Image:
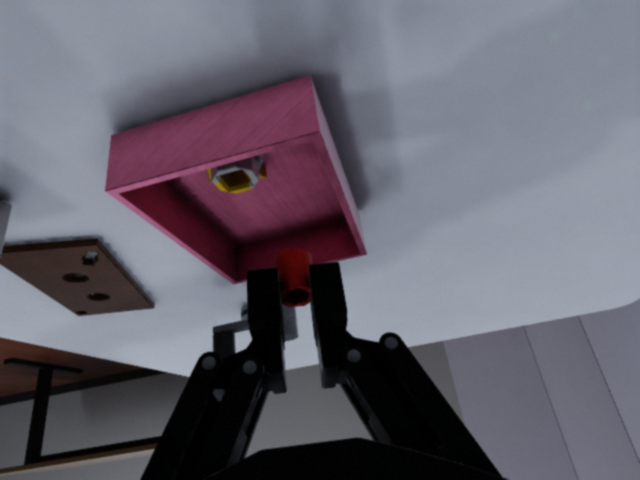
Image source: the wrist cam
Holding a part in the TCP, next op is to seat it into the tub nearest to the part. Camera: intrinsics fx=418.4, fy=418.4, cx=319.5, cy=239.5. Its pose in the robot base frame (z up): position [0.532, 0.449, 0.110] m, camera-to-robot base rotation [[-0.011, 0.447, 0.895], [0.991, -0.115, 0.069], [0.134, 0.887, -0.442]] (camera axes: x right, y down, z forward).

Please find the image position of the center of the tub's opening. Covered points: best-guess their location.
(264, 229)
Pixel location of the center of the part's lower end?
(303, 264)
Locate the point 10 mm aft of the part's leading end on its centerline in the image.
(306, 289)
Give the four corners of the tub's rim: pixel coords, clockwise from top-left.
(117, 193), (313, 139), (361, 253), (235, 282)
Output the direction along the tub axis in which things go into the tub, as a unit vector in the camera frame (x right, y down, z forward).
[-0.13, -0.89, 0.44]
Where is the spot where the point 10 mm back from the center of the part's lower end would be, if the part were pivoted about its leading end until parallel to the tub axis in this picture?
(307, 293)
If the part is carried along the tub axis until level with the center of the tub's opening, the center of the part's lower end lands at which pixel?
(294, 190)
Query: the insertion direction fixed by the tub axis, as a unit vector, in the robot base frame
[0.00, 0.00, -1.00]
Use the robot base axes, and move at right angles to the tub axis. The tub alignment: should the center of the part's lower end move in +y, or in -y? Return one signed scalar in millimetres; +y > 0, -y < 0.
-14
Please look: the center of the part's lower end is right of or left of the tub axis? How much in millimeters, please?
13 mm right
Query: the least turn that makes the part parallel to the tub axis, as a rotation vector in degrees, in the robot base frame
[-1, 14, 0]
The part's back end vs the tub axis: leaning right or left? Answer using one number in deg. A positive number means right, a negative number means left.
-1
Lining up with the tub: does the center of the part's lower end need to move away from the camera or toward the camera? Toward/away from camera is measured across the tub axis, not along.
away
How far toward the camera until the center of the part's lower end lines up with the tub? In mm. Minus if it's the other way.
-28
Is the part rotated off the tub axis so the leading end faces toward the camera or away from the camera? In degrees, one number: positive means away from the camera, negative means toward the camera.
14
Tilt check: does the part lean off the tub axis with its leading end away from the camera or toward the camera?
away
